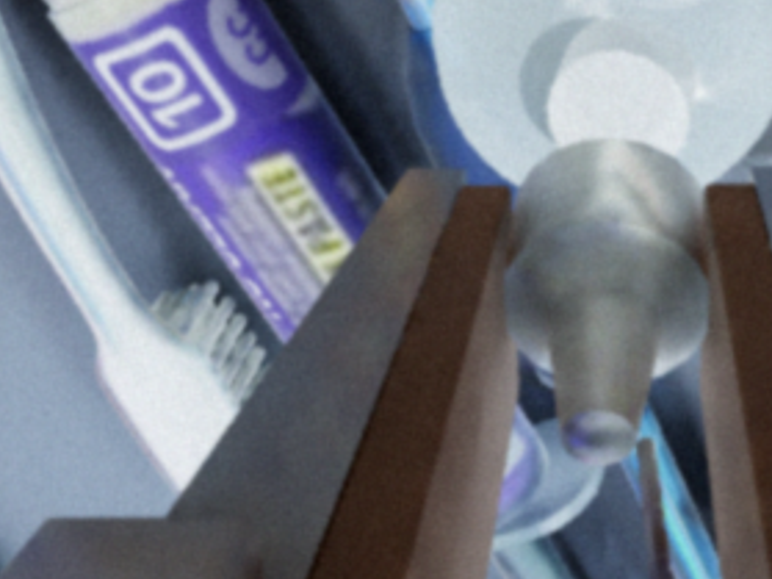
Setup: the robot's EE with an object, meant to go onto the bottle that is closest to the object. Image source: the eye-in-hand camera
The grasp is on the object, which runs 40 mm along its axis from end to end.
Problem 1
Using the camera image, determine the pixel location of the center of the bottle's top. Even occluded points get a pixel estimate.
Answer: (618, 116)
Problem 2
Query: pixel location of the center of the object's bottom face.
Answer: (610, 220)
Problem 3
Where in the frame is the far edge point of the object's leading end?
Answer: (591, 295)
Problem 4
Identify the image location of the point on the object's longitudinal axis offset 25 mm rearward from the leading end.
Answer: (594, 513)
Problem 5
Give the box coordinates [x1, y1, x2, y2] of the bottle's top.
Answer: [547, 51, 689, 179]
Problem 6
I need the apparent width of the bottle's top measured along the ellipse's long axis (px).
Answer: 143 px
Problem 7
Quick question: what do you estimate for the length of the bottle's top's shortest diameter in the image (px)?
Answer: 126 px
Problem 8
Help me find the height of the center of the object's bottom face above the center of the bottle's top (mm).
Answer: 5.2 mm
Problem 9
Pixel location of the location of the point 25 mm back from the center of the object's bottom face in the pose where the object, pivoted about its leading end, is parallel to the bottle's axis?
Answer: (549, 485)
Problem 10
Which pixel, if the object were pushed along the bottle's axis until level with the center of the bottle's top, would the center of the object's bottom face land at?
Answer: (619, 181)
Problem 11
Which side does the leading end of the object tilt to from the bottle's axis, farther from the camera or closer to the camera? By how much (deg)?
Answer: Closer, 3°
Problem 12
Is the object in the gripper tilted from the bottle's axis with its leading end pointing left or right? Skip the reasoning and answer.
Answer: Left
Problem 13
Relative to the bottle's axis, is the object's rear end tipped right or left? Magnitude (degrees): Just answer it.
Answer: Right, 6°
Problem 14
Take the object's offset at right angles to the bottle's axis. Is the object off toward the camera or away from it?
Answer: away
